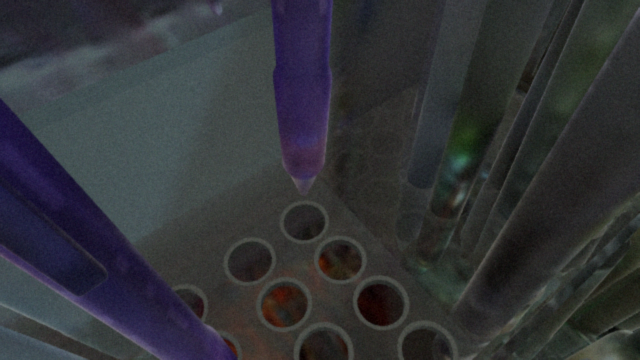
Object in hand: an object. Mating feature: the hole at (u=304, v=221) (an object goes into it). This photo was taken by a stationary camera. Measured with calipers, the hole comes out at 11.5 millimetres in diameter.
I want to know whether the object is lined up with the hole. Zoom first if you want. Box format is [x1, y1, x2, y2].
[210, 100, 380, 270]
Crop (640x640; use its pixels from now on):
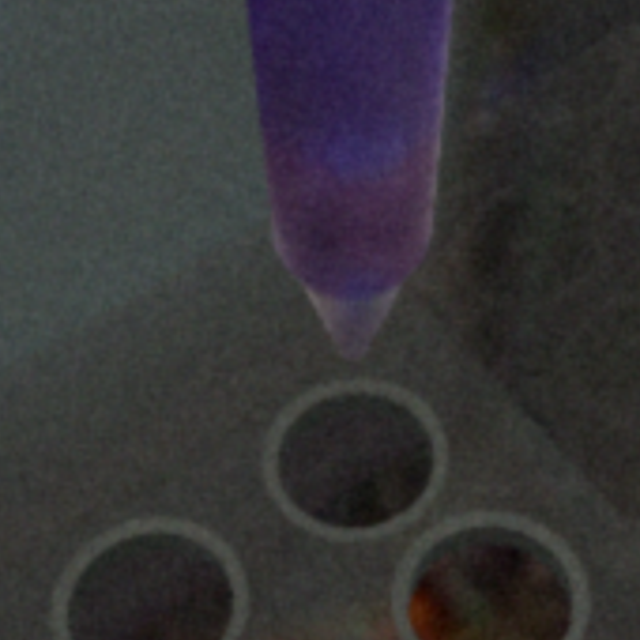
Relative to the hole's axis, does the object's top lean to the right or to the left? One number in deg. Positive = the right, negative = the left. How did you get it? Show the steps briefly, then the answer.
Lower end at [353, 355]
30 mm back along its center line: [350, 88]
If it were straight, that would be at [324, 67]
The difference has a component of 23.3 px to the right
At about 17.22 px/mm, that's 23.3 / 17.22 = 1.4 mm
Its top leans asin(1.4 / 30) = 3° that way, so its lower end points to the left
So: 3
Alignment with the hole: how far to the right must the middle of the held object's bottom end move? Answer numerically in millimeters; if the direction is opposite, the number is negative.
-0.6
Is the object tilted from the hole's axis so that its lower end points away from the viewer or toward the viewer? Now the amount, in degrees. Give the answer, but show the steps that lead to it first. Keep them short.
Lower end at [353, 355]
30 mm back along its center line: [350, 88]
If it were straight, that would be at [324, 67]
The difference has a component of 22.6 px toward the viewer
At about 12.44 px/mm, that's 22.6 / 12.44 = 1.8 mm
Its top leans asin(1.8 / 30) = 3° that way, so its lower end points away from the viewer
So: away, 3 degrees
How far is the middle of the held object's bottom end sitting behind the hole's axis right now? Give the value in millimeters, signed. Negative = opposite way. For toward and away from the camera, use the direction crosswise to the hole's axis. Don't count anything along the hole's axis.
5.9
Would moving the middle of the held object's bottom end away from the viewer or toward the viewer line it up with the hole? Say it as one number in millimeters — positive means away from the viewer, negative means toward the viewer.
-5.9
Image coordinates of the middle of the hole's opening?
[355, 456]
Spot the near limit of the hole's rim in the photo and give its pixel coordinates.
[362, 526]
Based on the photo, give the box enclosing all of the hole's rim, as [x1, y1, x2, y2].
[276, 390, 433, 526]
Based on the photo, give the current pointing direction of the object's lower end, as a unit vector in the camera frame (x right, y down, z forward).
[-0.03, 0.54, 0.84]
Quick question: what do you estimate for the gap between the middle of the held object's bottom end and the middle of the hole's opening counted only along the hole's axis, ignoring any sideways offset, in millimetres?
4.4 mm
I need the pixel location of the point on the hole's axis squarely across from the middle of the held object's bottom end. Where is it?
[352, 424]
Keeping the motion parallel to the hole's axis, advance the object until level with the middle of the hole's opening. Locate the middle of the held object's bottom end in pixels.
[356, 388]
